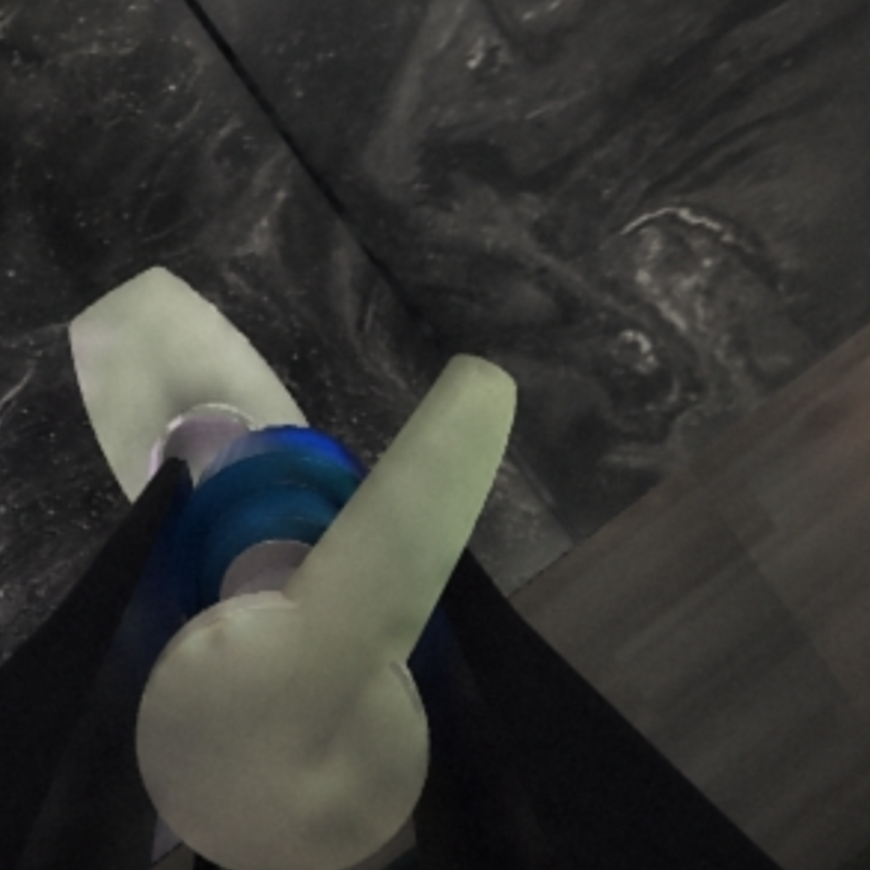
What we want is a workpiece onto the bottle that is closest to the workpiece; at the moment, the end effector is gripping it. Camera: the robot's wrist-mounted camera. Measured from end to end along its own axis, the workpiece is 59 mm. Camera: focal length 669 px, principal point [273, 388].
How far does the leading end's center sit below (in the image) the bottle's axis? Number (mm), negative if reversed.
1.8

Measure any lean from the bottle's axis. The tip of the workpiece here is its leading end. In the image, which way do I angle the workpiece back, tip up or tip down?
Tip down

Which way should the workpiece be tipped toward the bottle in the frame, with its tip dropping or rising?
dropping
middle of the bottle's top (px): [211, 469]
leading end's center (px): [284, 515]
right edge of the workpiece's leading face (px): [379, 516]
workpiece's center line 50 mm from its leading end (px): [283, 682]
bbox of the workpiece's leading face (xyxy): [191, 424, 379, 604]
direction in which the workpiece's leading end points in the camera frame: [0.02, -0.10, 0.99]
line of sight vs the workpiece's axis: 16.7 degrees
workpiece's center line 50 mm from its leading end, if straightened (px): [321, 653]
